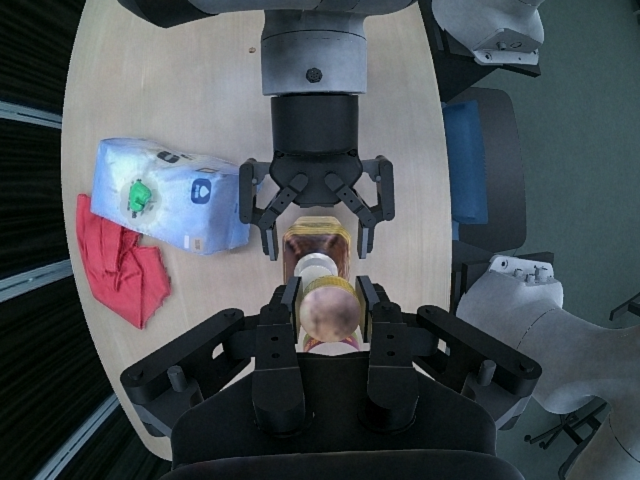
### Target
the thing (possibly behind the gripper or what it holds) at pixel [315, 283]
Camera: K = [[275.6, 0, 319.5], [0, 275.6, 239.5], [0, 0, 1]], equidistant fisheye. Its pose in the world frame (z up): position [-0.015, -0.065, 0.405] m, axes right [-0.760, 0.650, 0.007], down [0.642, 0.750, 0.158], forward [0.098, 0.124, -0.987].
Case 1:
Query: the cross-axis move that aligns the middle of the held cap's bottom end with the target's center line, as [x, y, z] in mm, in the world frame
[3.7, -7.9, 0.0]

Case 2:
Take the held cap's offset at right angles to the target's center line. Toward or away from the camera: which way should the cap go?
Toward the camera

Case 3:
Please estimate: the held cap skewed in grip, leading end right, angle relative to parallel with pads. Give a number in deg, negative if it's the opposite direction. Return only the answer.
0

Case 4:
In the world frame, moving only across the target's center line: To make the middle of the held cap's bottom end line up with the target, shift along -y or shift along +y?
-y

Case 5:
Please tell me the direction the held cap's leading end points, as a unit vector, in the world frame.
[0.05, 0.09, -0.99]

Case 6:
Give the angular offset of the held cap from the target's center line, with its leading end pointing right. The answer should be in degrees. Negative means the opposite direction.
1

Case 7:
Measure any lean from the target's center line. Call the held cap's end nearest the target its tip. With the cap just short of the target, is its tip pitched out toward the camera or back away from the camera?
Back away from the camera

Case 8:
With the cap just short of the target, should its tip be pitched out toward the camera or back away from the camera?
Out toward the camera

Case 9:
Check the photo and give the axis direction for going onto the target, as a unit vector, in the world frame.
[0.00, 0.00, -1.00]

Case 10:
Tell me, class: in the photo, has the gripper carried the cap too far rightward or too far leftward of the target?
It has carried it too far rightward.

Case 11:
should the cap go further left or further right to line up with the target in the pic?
further left

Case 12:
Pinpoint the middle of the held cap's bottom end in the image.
(329,302)

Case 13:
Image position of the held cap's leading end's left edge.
(301,303)

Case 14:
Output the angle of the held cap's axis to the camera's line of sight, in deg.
17 degrees

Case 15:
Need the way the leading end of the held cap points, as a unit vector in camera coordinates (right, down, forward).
[0.02, -0.06, 1.00]

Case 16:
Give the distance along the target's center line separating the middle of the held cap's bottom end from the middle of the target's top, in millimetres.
24 mm

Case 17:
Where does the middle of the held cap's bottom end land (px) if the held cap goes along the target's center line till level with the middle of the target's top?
(328,289)
